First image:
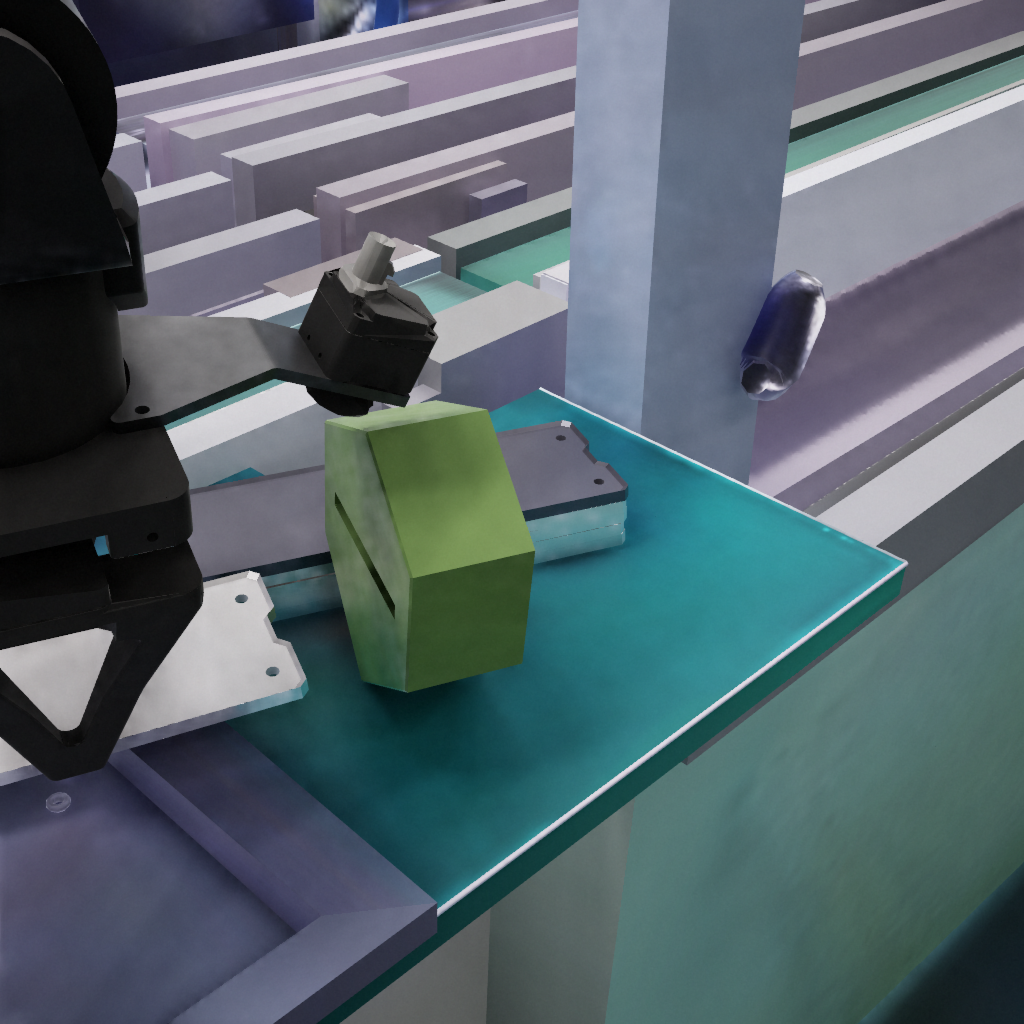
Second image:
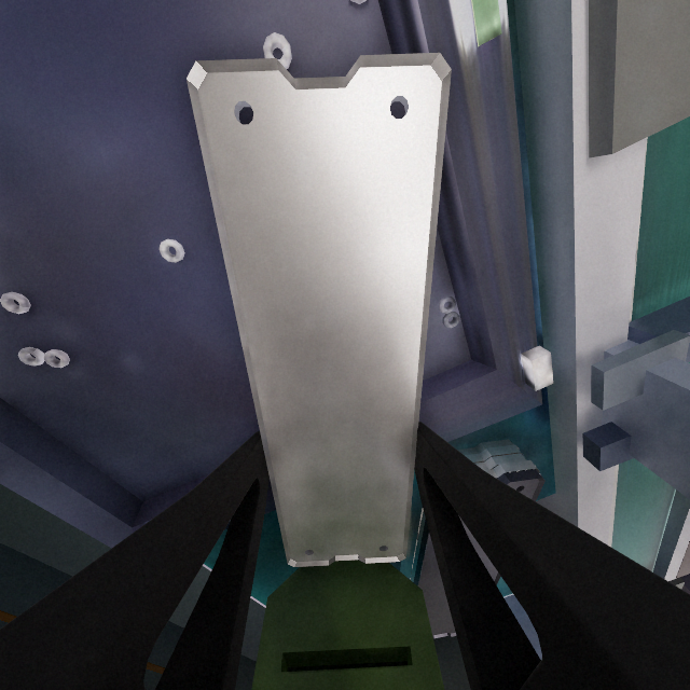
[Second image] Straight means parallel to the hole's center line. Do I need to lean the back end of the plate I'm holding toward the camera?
Yes.
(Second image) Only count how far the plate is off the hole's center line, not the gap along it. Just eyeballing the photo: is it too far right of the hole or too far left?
It's too far right.
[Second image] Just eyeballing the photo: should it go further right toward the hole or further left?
It should go further left.
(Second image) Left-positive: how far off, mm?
-2 mm
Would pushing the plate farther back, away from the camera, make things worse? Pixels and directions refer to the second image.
Yes
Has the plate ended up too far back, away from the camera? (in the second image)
Yes
